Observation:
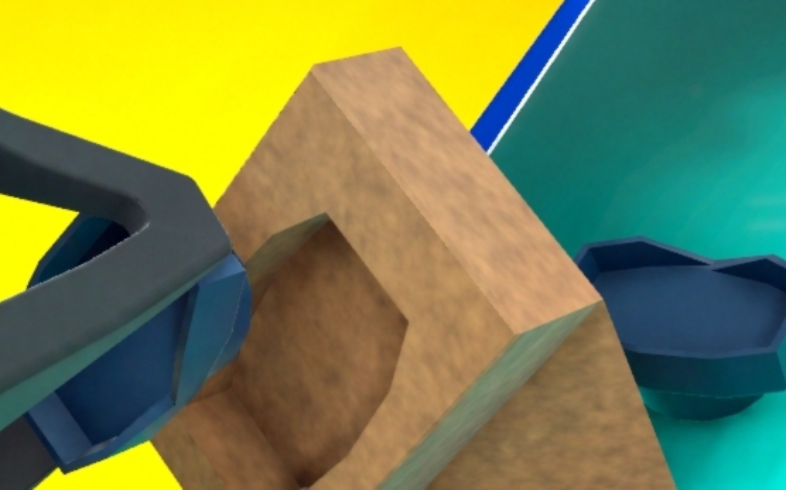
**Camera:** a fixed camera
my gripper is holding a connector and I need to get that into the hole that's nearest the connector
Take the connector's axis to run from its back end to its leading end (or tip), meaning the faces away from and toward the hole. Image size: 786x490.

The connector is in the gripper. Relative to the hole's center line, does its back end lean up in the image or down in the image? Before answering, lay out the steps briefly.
Leading end at [200, 298]
10 mm back along its center line: [156, 314]
If it were straight, that would be at [155, 313]
The difference has a component of 1.6 px down in the image
At about 6.25 px/mm, that's 1.6 / 6.25 = 0.3 mm
Its back end leans asin(0.3 / 10) = 2° that way, so its leading end points up in the image
Answer: down
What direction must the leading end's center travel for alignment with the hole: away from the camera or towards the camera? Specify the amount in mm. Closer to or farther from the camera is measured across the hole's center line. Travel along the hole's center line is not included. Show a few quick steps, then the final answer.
Leading end at [200, 298], hole at [283, 369]
Gap along the axis ≈ 6.9 mm
Pushed straight in, it lands at [230, 289]
Its miss has a component of 24.4 px away from the camera
Scale that way ≈ 4.12 px/mm
Offset = 24.4 / 4.12 = 5.9 mm
Answer: towards, 5.9 mm
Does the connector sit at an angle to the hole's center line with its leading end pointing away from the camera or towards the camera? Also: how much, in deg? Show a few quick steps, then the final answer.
Leading end at [200, 298]
10 mm back along its center line: [156, 314]
If it were straight, that would be at [155, 313]
The difference has a component of 0.2 px towards the camera
At about 4.07 px/mm, that's 0.2 / 4.07 = 0.0 mm
Its back end leans asin(0.0 / 10) = 0° that way
Answer: 0°
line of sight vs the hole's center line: 47°
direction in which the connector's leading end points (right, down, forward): [0.63, -0.22, 0.75]
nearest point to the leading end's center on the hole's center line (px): [254, 380]
